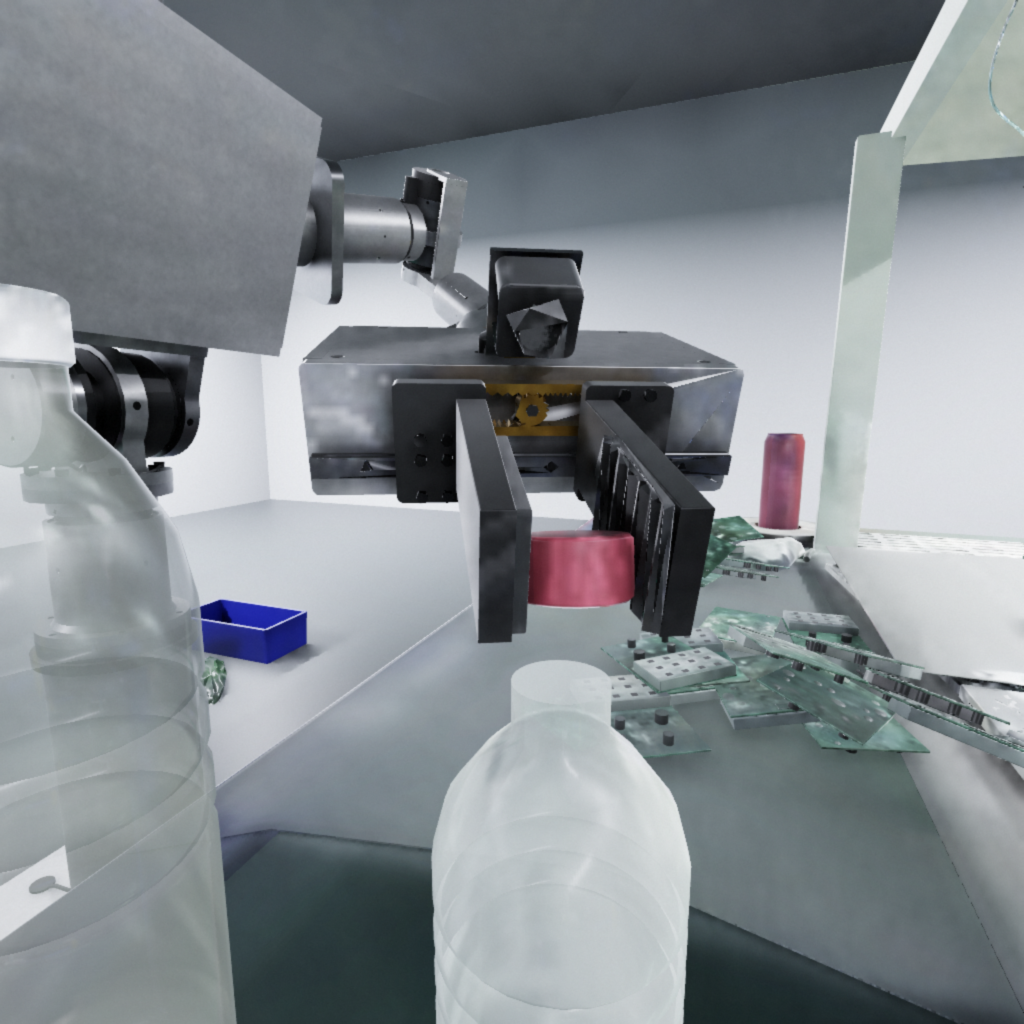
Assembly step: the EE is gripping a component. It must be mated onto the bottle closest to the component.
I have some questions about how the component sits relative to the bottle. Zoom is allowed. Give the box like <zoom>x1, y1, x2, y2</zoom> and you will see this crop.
<zoom>430, 460, 710, 740</zoom>
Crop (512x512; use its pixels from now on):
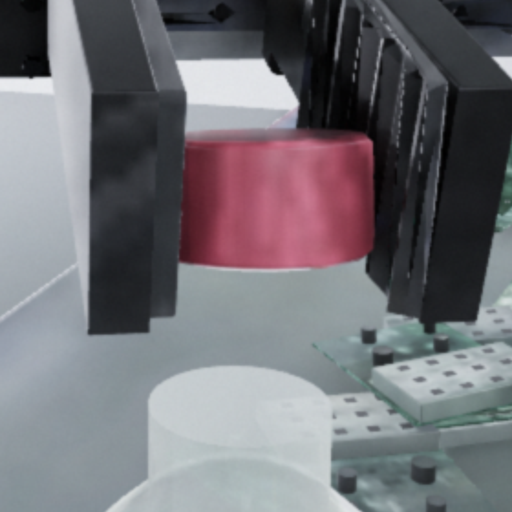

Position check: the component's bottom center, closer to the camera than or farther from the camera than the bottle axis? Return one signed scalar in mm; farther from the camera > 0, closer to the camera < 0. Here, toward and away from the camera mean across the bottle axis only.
1

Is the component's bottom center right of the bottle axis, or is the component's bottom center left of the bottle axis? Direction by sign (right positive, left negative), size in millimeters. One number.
3

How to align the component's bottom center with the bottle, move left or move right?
left

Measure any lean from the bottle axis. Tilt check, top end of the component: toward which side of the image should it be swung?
Right

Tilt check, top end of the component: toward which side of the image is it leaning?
Left

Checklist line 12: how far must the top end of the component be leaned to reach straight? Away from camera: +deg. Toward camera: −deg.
-8°

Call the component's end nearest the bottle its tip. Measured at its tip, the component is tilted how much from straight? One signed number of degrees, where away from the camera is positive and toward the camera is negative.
-8°

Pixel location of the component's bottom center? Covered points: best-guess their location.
x=265, y=252

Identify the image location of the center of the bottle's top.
x=239, y=402

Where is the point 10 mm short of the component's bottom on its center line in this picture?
x=263, y=168

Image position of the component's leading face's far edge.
x=264, y=236

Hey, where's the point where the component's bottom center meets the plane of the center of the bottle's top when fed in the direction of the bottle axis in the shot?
x=262, y=400

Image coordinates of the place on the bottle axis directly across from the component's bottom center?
x=242, y=254

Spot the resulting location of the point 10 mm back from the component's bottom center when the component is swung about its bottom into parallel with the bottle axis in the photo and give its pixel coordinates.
x=266, y=170
